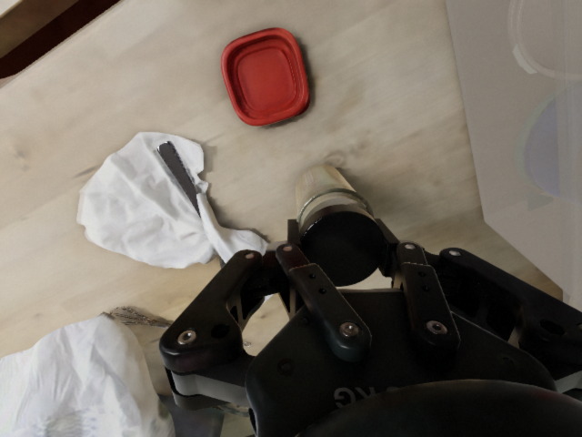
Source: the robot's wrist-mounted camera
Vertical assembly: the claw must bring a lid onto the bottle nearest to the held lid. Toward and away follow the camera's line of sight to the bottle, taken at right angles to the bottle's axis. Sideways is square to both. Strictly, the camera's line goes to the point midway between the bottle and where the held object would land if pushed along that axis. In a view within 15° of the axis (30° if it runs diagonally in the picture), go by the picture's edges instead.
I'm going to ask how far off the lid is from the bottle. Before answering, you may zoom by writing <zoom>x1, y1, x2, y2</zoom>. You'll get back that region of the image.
<zoom>240, 150, 390, 300</zoom>
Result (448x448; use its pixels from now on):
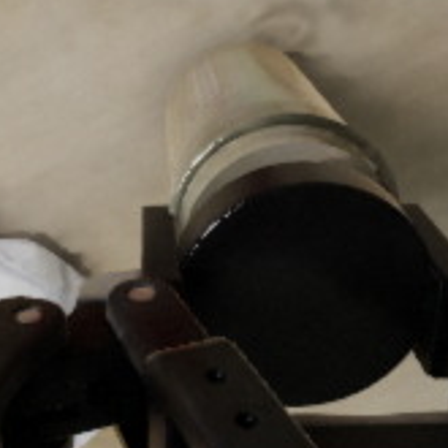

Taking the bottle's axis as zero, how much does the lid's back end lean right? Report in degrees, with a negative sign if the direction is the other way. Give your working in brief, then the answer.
Leading end at x=293, y=274
10 mm back along its center line: x=302, y=300
If it were straight, that would be at x=303, y=299
The difference has a component of 0.3 px left
At about 5.27 px/mm, that's 0.3 / 5.27 = 0.1 mm
Its back end leans asin(0.1 / 10) = 1° that way, so its leading end points right
Answer: -1

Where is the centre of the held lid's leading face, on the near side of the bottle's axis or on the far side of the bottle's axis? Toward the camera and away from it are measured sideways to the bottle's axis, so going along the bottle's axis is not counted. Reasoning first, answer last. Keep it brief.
Leading end at x=293, y=274, bottle at x=291, y=245
Gap along the axis ≈ 3.5 mm
Pushed straight on, it lands at x=290, y=266
Its miss has a component of 19.2 px to the far side
Scale that way ≈ 4.26 px/mm
Offset = 19.2 / 4.26 = 4.5 mm
Answer: Far side
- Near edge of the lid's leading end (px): x=251, y=170
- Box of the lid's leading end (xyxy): [171, 160, 416, 374]
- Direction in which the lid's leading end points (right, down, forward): [-0.01, -0.40, 0.92]
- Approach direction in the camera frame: [-0.01, -0.39, 0.92]
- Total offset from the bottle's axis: 4.9 mm
